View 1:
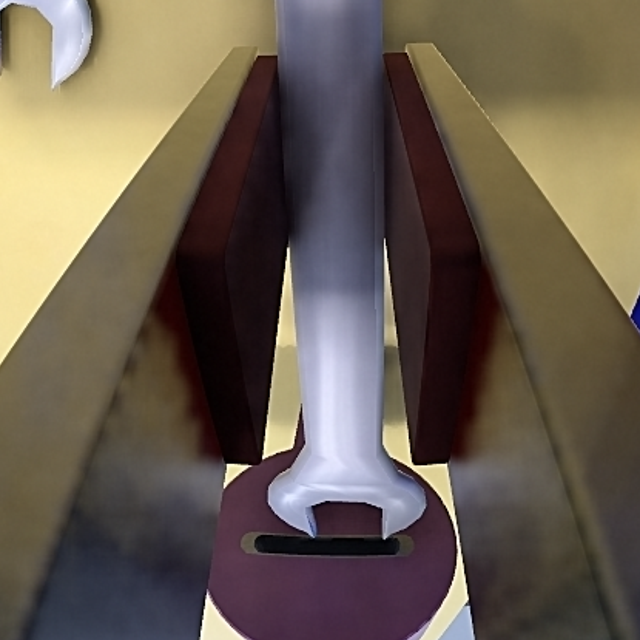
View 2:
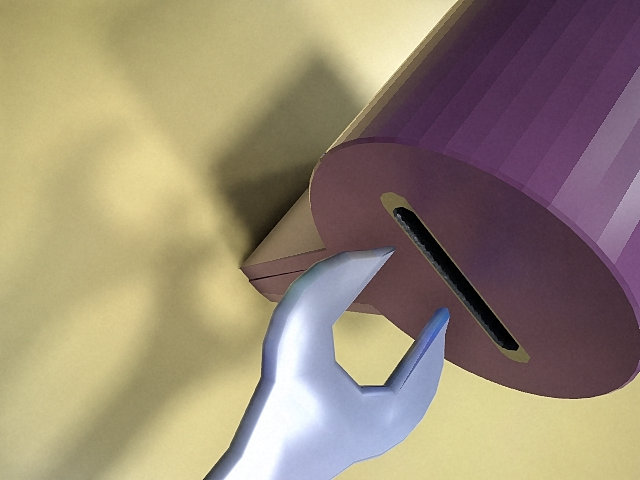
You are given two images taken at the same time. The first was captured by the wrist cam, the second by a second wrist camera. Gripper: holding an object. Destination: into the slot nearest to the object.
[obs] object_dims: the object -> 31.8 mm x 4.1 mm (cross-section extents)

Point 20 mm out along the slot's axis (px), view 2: (390,381)
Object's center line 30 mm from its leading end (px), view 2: (298,429)
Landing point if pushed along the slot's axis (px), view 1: (348,538)
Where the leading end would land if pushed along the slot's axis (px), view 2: (432,261)
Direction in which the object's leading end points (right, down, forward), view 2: [0.63, -0.71, 0.33]
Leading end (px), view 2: (420,277)
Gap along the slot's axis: 3.5 mm
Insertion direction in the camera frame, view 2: [0.57, -0.70, 0.43]
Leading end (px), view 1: (348,534)
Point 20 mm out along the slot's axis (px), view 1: (322,517)
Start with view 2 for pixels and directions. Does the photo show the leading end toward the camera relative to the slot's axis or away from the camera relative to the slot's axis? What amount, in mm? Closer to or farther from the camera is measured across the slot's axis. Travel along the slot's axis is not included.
Toward, 0.9 mm
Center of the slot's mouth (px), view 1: (326,546)
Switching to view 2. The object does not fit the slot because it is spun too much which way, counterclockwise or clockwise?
clockwise
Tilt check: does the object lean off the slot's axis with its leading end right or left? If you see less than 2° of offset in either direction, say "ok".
Right
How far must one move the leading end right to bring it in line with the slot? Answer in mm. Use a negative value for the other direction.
5.1
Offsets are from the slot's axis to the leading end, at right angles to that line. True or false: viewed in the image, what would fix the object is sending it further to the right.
True
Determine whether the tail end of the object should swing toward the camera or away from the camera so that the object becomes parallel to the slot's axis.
Toward
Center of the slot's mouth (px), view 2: (457,282)
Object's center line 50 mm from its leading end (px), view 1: (344,408)
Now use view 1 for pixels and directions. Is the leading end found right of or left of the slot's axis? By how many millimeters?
Right, 5.0 mm
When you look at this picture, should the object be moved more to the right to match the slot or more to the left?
left
